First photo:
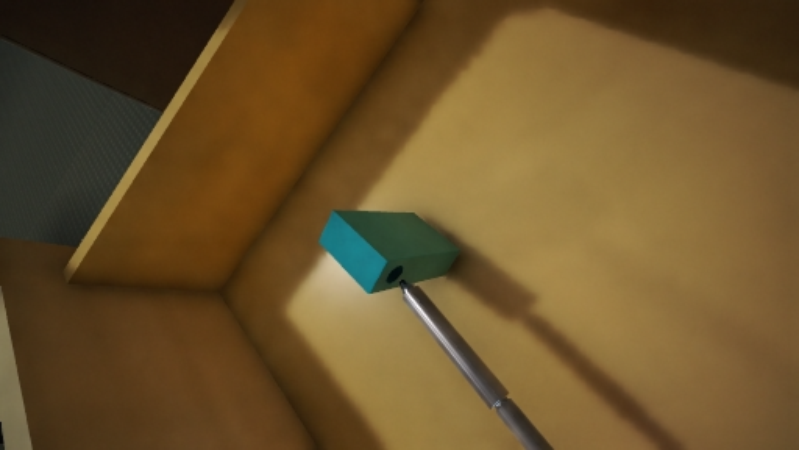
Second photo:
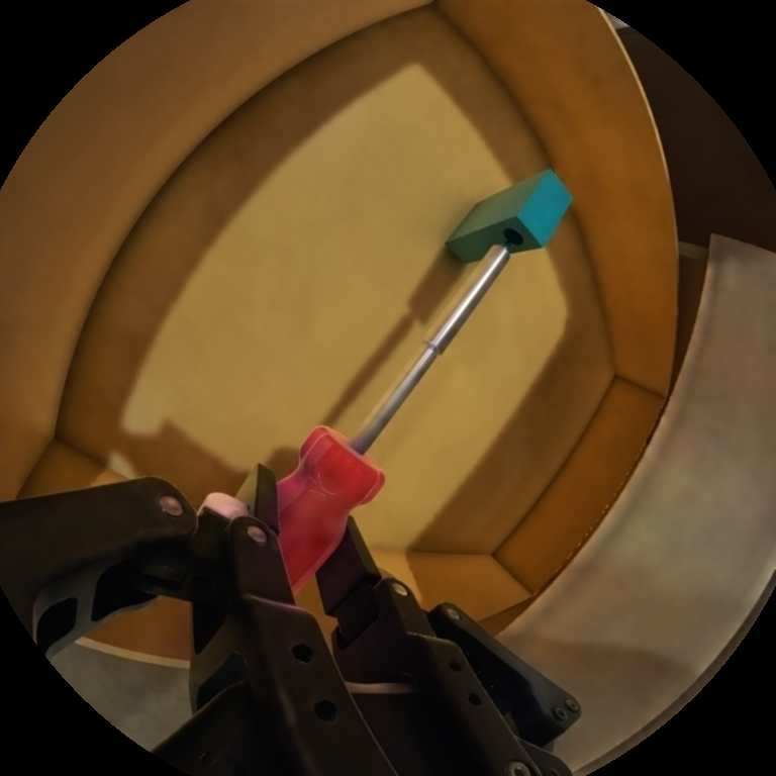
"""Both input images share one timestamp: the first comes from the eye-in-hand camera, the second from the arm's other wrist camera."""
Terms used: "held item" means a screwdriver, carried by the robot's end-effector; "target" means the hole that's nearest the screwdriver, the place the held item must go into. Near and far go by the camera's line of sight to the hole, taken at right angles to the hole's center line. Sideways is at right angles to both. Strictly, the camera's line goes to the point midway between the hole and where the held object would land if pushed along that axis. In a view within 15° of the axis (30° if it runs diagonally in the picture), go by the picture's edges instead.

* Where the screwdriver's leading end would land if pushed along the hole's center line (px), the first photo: (395, 275)
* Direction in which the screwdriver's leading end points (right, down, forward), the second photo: [0.60, -0.80, 0.08]
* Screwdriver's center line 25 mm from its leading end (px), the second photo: (478, 283)
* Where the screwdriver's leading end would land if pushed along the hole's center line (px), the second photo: (512, 236)
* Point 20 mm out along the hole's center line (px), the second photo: (489, 271)

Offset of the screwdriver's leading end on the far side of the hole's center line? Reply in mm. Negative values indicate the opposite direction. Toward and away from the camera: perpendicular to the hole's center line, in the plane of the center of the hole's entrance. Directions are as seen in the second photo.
0
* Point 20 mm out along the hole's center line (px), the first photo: (429, 308)
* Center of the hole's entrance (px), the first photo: (394, 274)
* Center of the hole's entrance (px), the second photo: (513, 236)
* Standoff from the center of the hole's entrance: 3 mm
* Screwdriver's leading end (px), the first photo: (400, 280)
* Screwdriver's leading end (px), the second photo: (508, 242)
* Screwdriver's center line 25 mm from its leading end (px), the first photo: (440, 328)

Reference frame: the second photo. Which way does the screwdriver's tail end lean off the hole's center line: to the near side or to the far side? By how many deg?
7° to the near side

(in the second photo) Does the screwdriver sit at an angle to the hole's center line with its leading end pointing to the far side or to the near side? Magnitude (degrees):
7° to the far side
